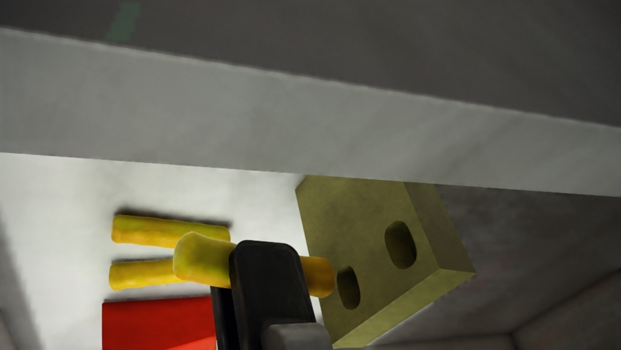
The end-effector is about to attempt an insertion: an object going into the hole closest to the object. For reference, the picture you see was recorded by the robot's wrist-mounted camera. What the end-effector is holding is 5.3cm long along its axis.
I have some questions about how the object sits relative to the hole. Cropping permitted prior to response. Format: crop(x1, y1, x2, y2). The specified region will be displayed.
crop(190, 100, 440, 350)
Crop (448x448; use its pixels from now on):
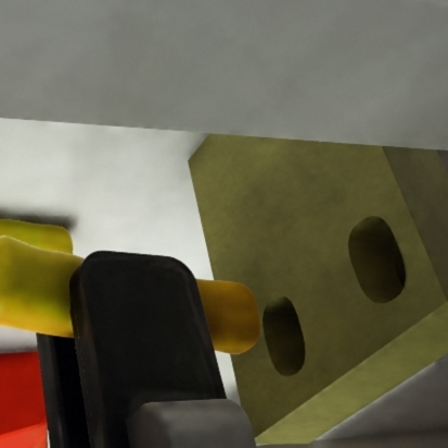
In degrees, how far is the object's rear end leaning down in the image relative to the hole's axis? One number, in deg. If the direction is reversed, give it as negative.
-3
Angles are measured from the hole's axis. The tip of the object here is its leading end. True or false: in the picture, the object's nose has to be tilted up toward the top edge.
True
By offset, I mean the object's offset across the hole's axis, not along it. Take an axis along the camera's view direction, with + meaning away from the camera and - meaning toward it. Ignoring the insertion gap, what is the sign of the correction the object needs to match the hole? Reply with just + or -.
+
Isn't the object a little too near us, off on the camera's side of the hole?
Yes
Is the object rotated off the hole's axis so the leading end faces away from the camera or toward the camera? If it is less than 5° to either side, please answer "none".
none
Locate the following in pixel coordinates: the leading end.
(249, 318)
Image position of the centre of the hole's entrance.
(283, 335)
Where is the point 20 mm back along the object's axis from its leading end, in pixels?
(160, 303)
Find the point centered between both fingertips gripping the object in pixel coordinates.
(107, 285)
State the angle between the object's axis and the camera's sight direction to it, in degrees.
54°
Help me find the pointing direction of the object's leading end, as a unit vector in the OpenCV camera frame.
[0.82, 0.25, 0.51]
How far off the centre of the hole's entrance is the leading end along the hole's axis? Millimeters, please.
11 mm
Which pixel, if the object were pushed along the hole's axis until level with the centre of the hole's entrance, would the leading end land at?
(294, 322)
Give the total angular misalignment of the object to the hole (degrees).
4°
